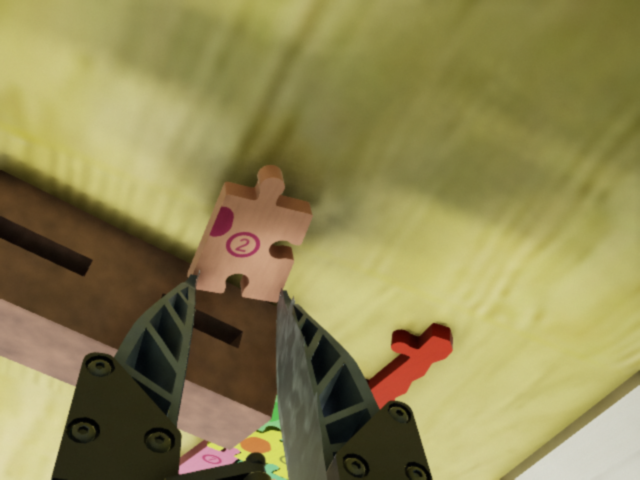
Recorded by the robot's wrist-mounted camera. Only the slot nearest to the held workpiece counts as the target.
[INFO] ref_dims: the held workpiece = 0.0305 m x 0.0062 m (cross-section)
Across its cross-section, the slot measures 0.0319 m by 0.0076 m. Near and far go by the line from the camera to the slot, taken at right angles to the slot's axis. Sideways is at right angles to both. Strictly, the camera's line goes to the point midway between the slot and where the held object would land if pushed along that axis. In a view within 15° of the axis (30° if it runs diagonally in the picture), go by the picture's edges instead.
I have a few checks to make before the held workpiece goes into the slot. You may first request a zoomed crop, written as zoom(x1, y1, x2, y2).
zoom(90, 130, 330, 370)
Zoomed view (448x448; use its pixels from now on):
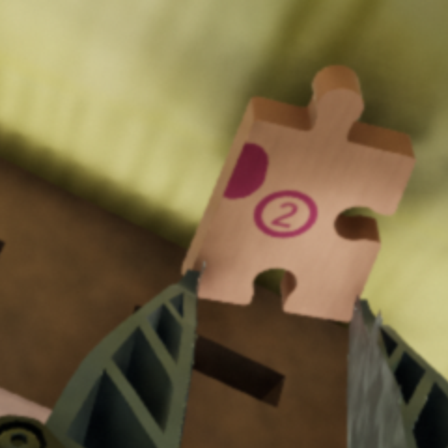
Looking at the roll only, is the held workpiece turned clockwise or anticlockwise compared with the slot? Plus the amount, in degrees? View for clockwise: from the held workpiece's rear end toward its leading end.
Anticlockwise, 14°
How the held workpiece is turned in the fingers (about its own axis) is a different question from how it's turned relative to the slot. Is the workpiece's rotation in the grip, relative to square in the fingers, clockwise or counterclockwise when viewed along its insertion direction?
Counterclockwise
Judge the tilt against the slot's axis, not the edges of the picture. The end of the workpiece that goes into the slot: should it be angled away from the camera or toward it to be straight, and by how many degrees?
Away from the camera, 7°
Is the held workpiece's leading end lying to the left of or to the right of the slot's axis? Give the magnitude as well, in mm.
Right, 0.7 mm
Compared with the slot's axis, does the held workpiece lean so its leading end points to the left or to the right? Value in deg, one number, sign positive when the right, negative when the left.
+13
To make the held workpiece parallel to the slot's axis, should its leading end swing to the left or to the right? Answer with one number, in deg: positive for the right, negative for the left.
-13
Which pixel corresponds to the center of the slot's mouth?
(207, 356)
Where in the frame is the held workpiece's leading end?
(266, 296)
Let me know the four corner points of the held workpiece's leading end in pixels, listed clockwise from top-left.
(180, 269), (345, 298), (349, 323), (181, 295)
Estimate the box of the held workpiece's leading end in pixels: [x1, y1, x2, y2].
[180, 269, 349, 323]
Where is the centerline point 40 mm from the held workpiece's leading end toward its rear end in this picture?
(348, 122)
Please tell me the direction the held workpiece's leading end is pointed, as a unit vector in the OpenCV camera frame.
[-0.39, 0.72, 0.57]
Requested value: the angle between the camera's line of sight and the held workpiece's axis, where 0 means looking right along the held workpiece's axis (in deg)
48°
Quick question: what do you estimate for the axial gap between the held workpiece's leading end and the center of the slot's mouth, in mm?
24.1 mm
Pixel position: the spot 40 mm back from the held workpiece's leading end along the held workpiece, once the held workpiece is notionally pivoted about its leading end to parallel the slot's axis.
(380, 170)
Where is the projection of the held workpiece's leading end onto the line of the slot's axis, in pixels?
(263, 294)
